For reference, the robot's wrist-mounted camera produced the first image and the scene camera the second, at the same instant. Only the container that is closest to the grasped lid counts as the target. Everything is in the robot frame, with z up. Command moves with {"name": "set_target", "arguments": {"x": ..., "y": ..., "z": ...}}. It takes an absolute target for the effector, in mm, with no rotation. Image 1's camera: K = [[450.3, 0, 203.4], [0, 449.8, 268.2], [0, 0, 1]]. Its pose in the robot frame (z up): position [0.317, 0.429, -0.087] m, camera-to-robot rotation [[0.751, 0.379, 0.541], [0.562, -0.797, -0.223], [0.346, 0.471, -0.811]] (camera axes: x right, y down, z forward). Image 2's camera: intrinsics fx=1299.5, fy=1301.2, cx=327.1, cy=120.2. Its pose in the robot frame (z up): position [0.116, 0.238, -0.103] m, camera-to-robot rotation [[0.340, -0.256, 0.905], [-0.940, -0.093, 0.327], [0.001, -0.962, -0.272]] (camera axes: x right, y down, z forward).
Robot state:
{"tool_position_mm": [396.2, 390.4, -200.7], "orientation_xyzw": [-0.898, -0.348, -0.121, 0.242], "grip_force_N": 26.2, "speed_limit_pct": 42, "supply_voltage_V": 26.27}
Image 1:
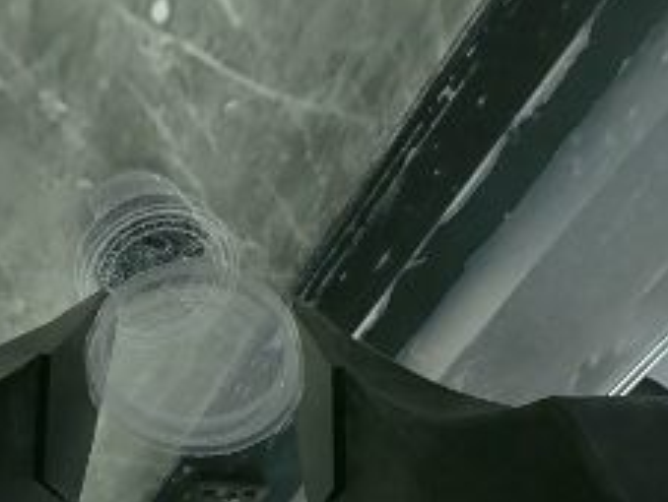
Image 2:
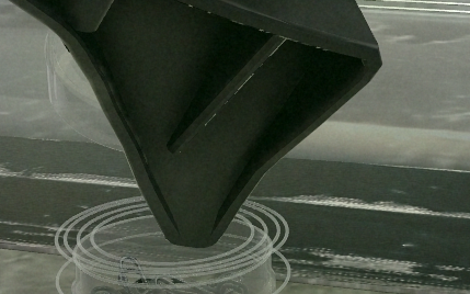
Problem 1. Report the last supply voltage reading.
26.27 V
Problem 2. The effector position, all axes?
[396.2, 390.4, -200.7]
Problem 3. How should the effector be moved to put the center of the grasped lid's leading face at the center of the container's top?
{"name": "set_target", "arguments": {"x": 397.9, "y": 391.6, "z": -240.3}}
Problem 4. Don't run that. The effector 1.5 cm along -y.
{"name": "set_target", "arguments": {"x": 396.2, "y": 375.4, "z": -200.7}}
